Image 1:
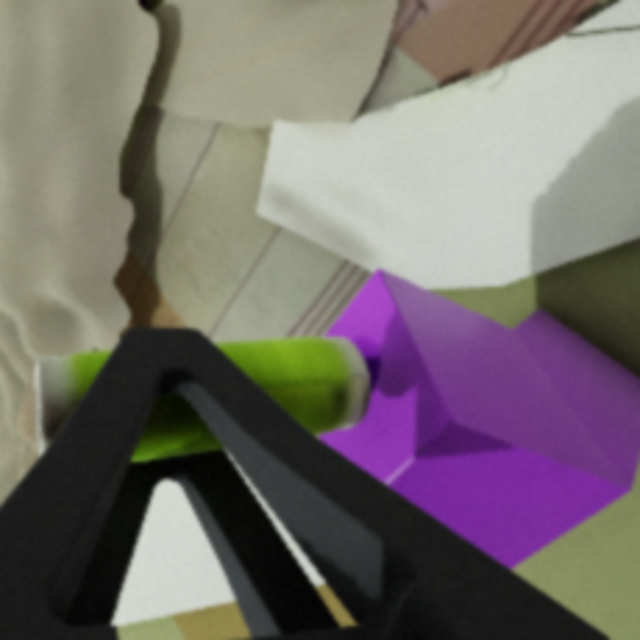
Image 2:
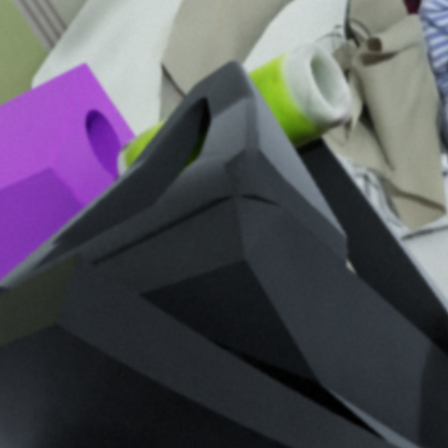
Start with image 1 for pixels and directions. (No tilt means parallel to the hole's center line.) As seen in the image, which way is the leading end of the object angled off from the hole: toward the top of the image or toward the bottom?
top
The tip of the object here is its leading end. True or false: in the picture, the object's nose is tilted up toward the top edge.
True
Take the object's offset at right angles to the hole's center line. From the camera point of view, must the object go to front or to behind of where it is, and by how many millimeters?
To behind, 15 mm
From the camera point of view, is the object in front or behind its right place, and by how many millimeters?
In front, 15 mm
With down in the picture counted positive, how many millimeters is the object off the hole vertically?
2 mm
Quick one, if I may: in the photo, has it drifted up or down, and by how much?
Down, 2 mm
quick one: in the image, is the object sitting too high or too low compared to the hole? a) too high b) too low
b
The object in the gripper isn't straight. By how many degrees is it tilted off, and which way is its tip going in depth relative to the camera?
6°, tip away from the camera
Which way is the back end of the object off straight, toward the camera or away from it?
Toward the camera, by 6°.
